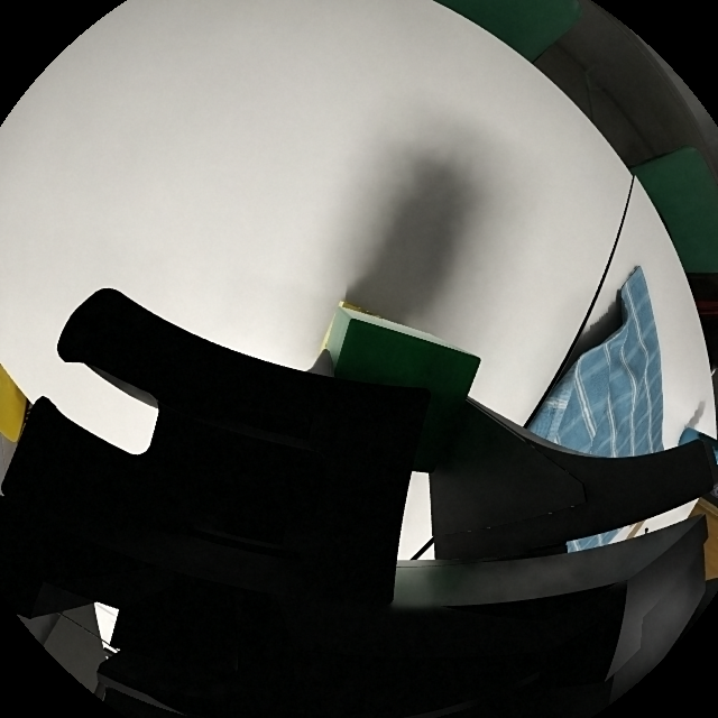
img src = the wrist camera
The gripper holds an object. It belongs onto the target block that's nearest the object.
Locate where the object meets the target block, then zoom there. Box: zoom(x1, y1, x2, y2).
zoom(270, 240, 470, 440)
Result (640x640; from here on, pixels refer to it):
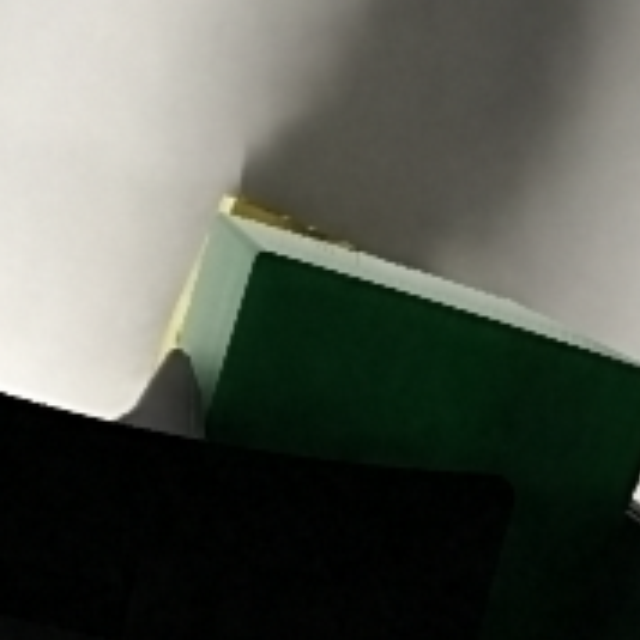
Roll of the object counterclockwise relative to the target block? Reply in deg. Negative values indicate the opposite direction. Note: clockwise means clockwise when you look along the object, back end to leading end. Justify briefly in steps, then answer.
Across its leading end, its midline runs from (277, 551) to (373, 256)
Matched to the target block, that would run from (259, 546) to (391, 263)
So it's rolled about 7° counterclockwise
=> 7
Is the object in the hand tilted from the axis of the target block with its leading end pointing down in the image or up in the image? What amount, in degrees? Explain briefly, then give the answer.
Leading end at (323, 409)
20 mm back along its center line: (352, 450)
If it were straight, that would be at (346, 442)
The difference has a component of 8.1 px down in the image
At about 7.07 px/mm, that's 8.1 / 7.07 = 1.1 mm
Its back end leans asin(1.1 / 20) = 3° that way, so its leading end points up in the image
=> Up, 3°
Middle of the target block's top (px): (297, 351)
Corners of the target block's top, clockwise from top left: (236, 194), (450, 290), (354, 497), (142, 414)
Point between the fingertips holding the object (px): (346, 415)
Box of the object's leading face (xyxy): [127, 209, 516, 580]
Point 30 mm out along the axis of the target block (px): (319, 379)
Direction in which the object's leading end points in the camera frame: [-0.15, -0.25, 0.96]
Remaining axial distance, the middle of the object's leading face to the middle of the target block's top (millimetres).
Hard to tell when looking along the axis: roughly 44 to 65 mm. A side view would settle it.
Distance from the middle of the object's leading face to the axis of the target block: 3.0 mm
